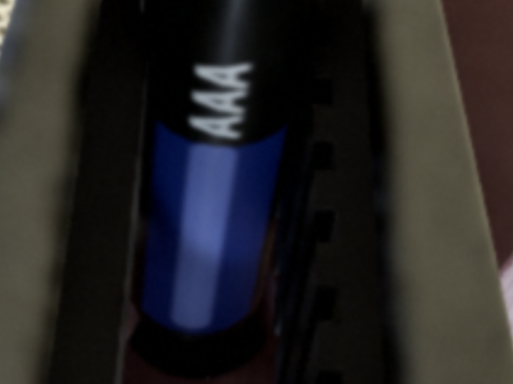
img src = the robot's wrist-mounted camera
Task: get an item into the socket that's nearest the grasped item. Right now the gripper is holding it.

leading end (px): (194, 278)
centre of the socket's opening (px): (197, 297)
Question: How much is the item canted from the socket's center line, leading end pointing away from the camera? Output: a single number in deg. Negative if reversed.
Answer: -1
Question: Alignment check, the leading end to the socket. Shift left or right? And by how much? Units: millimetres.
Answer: 0.2 mm right
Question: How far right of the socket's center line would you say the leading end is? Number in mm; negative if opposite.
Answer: -0.2
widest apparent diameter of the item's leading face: 139 px
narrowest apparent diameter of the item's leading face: 131 px
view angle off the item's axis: 27°
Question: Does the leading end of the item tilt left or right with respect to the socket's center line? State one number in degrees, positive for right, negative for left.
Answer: -4
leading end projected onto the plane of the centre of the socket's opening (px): (194, 295)
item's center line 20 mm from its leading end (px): (213, 135)
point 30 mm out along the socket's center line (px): (194, 84)
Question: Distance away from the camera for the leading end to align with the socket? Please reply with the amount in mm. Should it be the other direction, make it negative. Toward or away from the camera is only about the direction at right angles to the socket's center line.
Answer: -0.1
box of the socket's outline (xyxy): [117, 222, 278, 379]
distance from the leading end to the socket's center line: 0.3 mm
